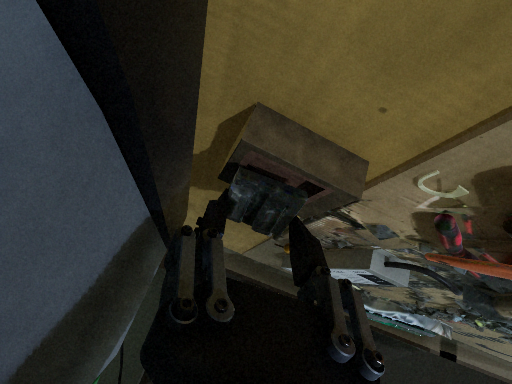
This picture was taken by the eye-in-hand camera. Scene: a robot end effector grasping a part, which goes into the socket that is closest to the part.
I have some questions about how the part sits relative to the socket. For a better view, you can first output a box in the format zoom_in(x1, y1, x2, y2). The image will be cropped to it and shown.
zoom_in(140, 90, 340, 290)
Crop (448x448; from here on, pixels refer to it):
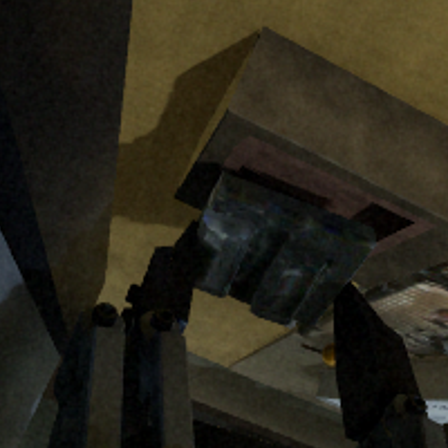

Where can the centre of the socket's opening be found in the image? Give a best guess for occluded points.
[311, 207]

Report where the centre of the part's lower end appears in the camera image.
[271, 242]

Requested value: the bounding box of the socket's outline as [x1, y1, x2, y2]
[224, 150, 409, 253]

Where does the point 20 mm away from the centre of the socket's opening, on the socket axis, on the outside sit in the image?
[292, 260]

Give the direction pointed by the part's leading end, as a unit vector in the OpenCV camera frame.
[0.05, -0.63, 0.78]

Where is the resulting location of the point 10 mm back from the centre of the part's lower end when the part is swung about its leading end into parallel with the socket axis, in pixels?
[262, 269]

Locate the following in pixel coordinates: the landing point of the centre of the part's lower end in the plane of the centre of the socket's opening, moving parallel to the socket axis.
[284, 207]

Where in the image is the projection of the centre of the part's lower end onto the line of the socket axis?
[298, 243]

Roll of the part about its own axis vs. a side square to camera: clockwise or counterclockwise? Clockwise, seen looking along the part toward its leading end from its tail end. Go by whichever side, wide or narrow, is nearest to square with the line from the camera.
clockwise

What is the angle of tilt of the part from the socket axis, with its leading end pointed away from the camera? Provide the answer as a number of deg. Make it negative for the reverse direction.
30

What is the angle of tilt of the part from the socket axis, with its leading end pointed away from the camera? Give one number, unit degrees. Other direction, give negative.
30

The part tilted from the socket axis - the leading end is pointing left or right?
left

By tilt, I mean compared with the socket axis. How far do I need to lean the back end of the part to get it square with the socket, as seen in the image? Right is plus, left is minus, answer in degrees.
-11°

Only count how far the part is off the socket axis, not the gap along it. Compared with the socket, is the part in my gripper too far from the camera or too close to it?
It's too far from the camera.
